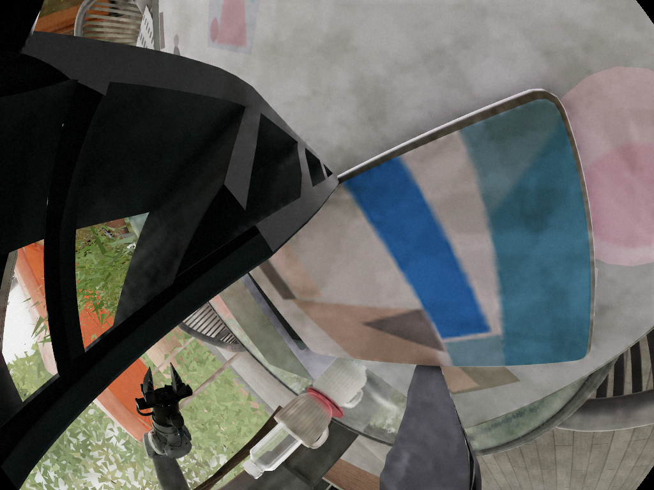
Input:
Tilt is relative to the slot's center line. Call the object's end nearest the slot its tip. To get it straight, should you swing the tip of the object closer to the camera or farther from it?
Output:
farther
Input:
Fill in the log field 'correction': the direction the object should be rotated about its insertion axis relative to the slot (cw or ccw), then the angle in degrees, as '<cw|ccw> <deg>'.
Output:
cw 6
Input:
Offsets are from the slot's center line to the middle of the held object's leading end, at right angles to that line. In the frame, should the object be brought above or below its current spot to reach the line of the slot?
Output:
Above
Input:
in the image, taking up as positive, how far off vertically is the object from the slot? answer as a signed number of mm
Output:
-3 mm
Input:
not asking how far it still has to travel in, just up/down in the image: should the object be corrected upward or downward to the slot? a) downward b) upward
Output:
b
